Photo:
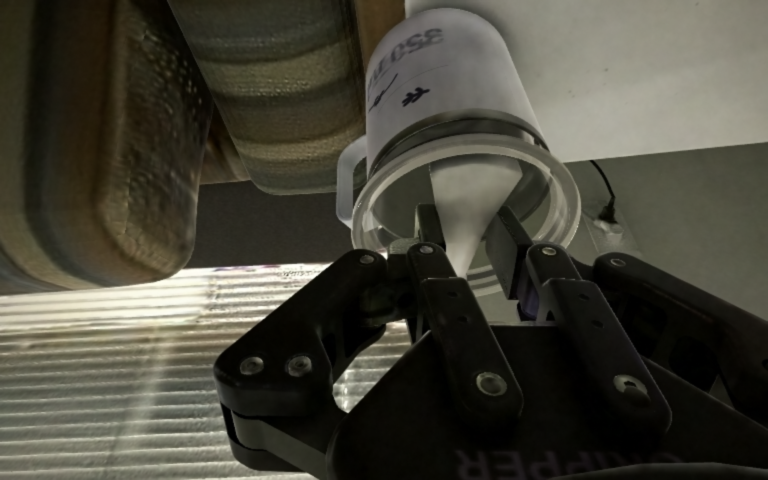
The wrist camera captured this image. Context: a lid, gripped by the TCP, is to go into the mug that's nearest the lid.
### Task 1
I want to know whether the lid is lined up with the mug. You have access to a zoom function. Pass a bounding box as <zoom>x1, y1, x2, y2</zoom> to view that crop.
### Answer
<zoom>220, 0, 570, 350</zoom>
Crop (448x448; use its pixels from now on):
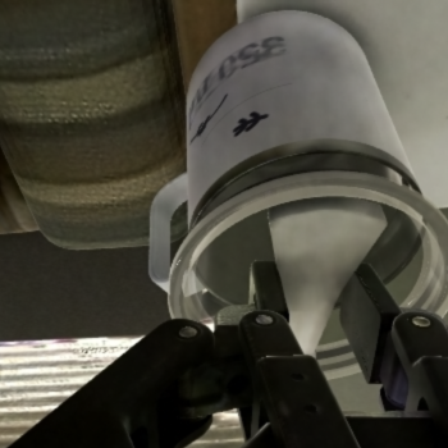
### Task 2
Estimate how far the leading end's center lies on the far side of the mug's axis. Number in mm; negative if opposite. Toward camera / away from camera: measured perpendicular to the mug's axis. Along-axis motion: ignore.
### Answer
-13.8
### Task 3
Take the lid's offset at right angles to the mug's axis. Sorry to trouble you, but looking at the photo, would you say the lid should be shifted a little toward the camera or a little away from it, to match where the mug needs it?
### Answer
away
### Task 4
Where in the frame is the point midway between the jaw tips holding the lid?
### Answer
(306, 288)
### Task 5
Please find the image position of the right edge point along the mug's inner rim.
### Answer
(424, 224)
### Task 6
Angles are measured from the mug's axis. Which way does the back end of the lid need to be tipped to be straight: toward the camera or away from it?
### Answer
The back end needs to be tipped away from the camera.
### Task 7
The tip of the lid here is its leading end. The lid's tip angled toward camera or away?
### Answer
away
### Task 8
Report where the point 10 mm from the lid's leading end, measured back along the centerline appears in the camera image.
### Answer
(310, 300)
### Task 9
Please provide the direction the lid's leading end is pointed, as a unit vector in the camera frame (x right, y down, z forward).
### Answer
[0.00, -0.75, 0.67]
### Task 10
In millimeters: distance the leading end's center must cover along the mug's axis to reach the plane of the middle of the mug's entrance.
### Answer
25.2 mm
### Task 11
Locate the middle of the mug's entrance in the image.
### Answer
(305, 248)
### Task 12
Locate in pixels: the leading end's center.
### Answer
(306, 278)
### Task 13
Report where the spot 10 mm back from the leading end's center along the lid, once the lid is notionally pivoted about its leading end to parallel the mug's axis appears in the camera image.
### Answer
(310, 302)
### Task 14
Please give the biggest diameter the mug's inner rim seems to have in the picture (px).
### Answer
233 px
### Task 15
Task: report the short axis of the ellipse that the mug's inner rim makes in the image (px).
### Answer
155 px
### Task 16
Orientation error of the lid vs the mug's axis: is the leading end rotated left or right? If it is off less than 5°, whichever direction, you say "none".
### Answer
none
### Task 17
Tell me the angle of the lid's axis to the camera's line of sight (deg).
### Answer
46°
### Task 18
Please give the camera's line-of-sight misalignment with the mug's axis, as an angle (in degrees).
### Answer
48°
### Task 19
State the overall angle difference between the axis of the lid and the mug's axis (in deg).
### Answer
5°
